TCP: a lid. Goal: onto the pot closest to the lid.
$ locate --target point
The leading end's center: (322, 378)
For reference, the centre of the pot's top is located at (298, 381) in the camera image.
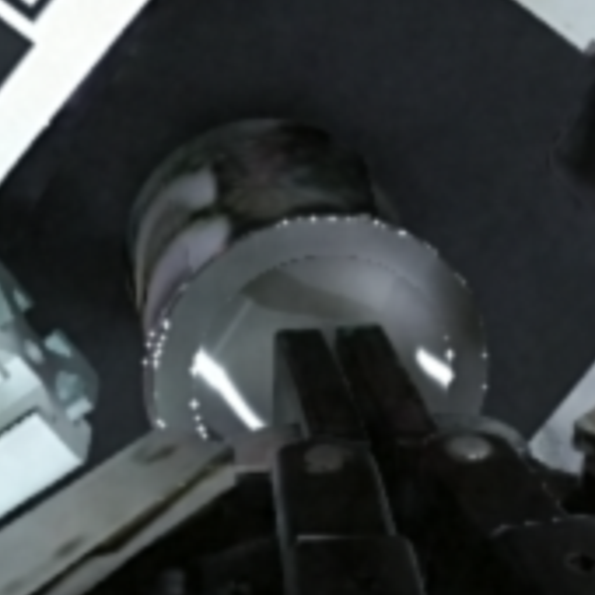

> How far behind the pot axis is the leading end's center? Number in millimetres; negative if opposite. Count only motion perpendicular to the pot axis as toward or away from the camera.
-6.5
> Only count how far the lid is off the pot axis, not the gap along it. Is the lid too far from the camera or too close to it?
Too close to the camera, by 6.5 mm.
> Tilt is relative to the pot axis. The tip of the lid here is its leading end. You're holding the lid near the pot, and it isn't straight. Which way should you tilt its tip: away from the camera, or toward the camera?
toward
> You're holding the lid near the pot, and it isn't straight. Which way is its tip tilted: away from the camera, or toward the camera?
away
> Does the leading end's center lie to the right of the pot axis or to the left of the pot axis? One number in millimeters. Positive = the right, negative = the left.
4.0
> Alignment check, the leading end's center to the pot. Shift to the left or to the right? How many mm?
4.0 mm left
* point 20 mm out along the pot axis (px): (312, 438)
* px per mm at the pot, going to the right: 5.7
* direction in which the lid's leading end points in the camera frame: [0.08, -0.34, 0.94]
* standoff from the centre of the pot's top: 13.2 mm
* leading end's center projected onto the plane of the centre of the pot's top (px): (312, 343)
